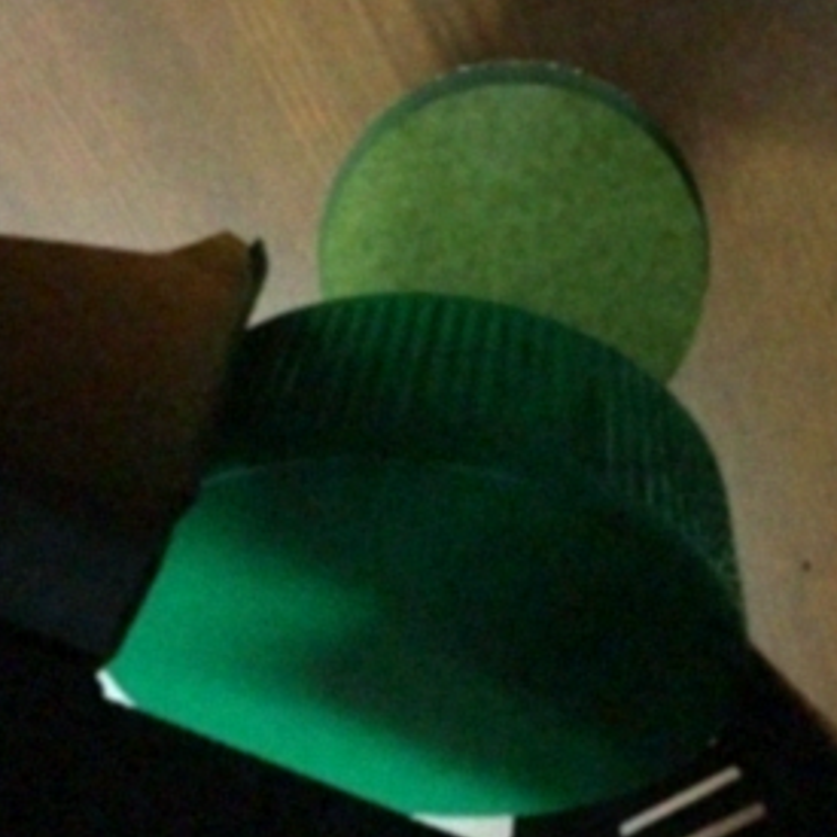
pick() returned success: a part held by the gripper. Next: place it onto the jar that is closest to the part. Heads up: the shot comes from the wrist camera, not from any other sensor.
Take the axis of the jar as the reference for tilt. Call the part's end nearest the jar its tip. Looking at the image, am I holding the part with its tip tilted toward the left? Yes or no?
No
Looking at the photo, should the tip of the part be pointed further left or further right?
It should be pointed further left.
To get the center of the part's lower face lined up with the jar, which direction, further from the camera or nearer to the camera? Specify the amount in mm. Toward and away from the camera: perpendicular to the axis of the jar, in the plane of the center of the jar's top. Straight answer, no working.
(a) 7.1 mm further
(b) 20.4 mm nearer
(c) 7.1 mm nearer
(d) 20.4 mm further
b
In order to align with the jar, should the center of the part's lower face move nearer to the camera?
Yes
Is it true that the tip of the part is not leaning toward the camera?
No
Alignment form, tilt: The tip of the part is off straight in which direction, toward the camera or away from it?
The tip is off straight by 20° toward the camera.
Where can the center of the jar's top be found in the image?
(516, 288)
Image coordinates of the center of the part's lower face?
(440, 524)
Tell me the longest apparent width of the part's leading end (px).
574
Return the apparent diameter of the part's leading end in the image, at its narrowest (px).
379
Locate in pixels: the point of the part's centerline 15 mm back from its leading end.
(422, 637)
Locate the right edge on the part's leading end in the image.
(718, 549)
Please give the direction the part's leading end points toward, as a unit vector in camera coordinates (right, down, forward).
[0.05, -0.64, 0.77]
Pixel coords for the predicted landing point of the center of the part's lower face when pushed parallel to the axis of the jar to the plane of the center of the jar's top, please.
(457, 407)
